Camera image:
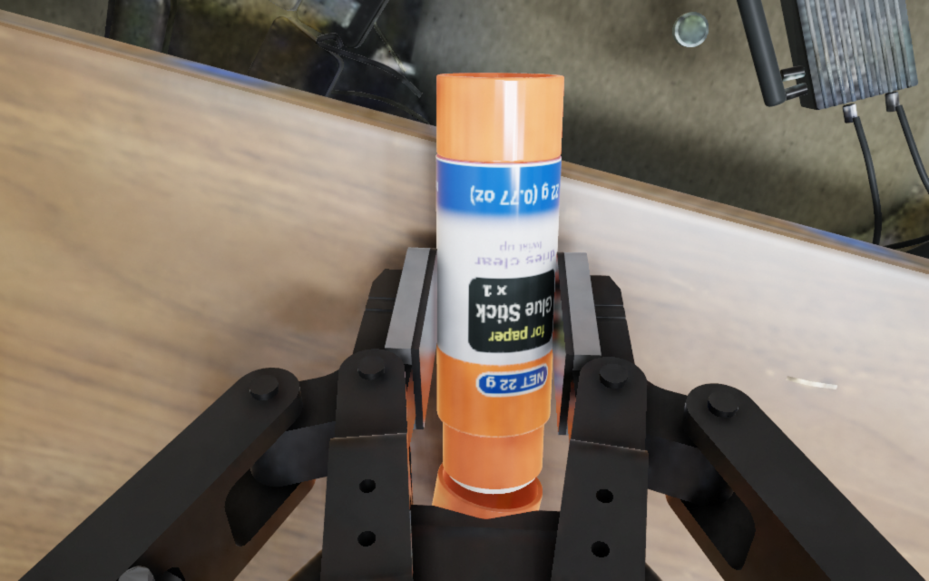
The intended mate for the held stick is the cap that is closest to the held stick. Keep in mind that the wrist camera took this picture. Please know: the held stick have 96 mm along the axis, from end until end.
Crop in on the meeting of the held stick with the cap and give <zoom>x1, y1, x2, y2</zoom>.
<zoom>310, 70, 820, 580</zoom>
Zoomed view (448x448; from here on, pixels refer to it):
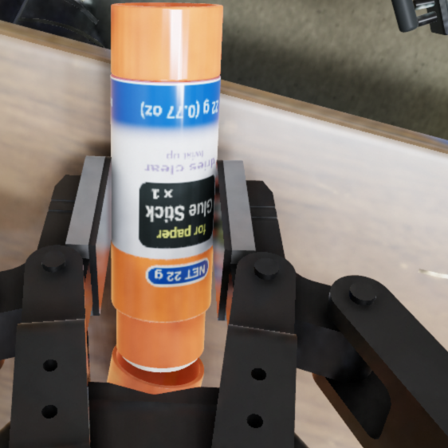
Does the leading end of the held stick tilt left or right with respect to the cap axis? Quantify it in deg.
Right, 9.5°
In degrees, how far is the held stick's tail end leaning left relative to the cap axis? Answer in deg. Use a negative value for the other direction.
+9.5
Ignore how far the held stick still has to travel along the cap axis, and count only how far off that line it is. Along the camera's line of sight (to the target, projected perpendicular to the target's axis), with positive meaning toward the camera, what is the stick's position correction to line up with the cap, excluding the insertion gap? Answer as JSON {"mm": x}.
{"mm": -3.8}
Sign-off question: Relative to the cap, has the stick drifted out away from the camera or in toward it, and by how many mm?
In toward the camera, 3.8 mm
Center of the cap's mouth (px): (158, 360)
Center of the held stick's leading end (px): (159, 352)
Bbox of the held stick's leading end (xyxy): [120, 332, 199, 374]
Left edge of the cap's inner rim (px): (116, 350)
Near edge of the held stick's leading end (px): (155, 374)
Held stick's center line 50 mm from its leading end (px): (163, 184)
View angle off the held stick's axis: 59.2°
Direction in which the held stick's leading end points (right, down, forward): [-0.01, 0.95, 0.30]
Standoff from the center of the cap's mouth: 0.49 cm
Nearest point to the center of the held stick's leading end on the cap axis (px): (161, 345)
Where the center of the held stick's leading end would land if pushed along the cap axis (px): (156, 367)
